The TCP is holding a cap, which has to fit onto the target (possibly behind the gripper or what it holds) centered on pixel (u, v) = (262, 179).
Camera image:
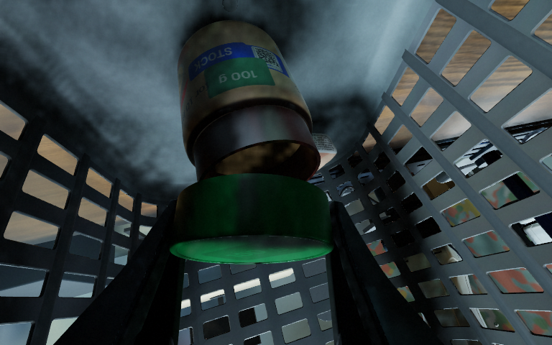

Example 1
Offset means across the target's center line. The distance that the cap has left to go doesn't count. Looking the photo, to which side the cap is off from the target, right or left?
Left

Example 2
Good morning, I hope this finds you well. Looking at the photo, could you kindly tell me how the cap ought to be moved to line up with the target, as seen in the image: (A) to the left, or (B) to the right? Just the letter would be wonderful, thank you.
B

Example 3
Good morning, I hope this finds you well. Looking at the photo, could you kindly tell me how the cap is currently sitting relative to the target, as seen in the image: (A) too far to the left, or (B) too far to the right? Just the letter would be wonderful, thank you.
A

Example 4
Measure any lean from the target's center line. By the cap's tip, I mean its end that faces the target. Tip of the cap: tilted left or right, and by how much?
Right by 14°

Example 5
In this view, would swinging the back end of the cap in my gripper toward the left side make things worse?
Yes

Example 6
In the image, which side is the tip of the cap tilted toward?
Right

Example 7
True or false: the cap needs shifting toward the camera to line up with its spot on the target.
True

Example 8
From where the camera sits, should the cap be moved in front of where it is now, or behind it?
in front
